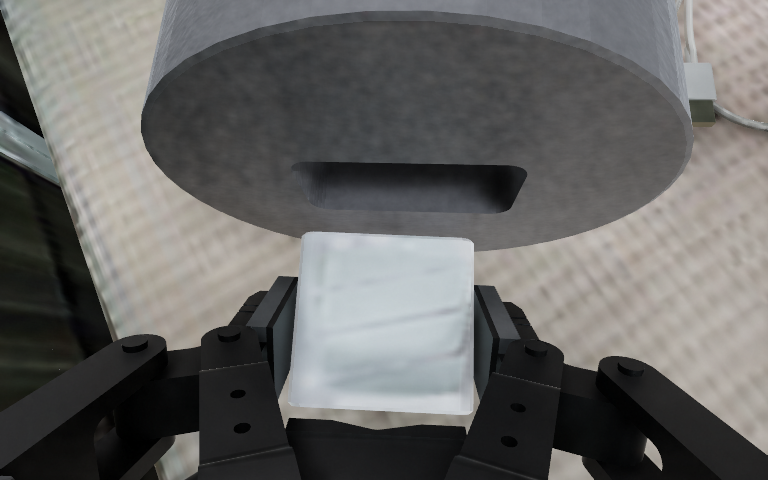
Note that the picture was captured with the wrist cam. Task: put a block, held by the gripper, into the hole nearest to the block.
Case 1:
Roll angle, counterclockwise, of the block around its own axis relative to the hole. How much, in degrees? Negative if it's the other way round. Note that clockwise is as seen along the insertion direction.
-4

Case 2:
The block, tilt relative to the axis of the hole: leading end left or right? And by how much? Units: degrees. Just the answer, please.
0 degrees

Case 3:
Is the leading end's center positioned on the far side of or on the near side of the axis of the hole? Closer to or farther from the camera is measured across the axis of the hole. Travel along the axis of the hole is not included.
Far side

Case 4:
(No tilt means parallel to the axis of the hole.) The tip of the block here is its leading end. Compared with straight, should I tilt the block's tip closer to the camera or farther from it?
Farther from the camera.

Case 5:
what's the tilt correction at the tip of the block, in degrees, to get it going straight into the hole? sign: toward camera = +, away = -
-3°

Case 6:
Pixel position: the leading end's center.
(387, 243)

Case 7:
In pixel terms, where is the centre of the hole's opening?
(407, 190)

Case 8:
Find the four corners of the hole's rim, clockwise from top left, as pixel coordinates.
(285, 161), (532, 165), (507, 214), (313, 209)

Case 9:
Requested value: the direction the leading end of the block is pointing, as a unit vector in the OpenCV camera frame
[0.05, -0.97, 0.23]

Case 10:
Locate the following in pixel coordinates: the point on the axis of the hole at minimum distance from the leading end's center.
(406, 211)

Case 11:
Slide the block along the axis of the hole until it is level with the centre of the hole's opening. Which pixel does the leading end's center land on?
(388, 225)

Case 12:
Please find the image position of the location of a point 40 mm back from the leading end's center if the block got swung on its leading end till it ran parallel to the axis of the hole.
(380, 372)
